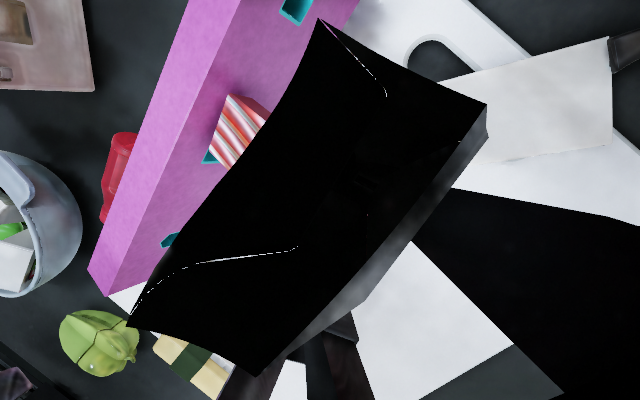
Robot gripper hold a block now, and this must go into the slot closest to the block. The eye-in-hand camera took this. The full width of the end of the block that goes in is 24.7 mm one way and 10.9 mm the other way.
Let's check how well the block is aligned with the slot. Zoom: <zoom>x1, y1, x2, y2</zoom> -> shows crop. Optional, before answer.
<zoom>160, 40, 310, 190</zoom>
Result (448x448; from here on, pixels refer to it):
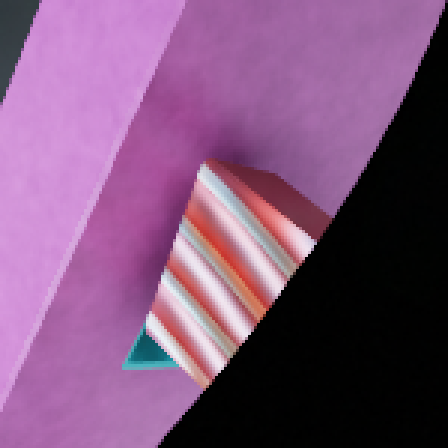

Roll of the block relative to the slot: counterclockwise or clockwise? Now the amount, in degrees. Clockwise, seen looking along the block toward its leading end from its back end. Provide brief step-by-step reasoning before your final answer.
Across its leading end, its midline runs from (176, 331) to (239, 161)
Matched to the slot, that would run from (173, 331) to (241, 162)
So it's rolled about 2° counterclockwise
Final answer: Counterclockwise, 2 degrees

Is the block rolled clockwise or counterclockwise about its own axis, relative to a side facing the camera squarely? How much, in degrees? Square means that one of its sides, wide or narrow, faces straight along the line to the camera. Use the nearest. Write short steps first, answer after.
Across its leading end, its midline runs from (176, 331) to (239, 161)
Square to the camera, that would run from (143, 321) to (269, 179)
So it's rolled about 27° counterclockwise
Final answer: Counterclockwise, 27 degrees

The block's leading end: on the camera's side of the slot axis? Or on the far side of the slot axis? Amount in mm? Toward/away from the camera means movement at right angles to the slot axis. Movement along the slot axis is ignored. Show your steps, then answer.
Leading end at (206, 250), slot at (197, 292)
Gap along the axis ≈ 2.5 mm
Pushed straight in, it lands at (194, 238)
Its miss has a component of 42.0 px towards the camera
Scale that way ≈ 4.71 px/mm
Offset = 42.0 / 4.71 = 8.9 mm
Final answer: Camera's side, 8.9 mm

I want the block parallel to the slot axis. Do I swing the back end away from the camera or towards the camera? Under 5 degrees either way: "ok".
Away

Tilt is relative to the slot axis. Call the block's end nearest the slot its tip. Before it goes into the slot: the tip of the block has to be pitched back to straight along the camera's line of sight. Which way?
Toward the lens
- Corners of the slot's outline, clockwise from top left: (206, 210), (268, 220), (190, 361), (127, 363)
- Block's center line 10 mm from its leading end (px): (251, 290)
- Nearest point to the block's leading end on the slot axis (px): (208, 303)
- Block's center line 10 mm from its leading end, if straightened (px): (253, 299)
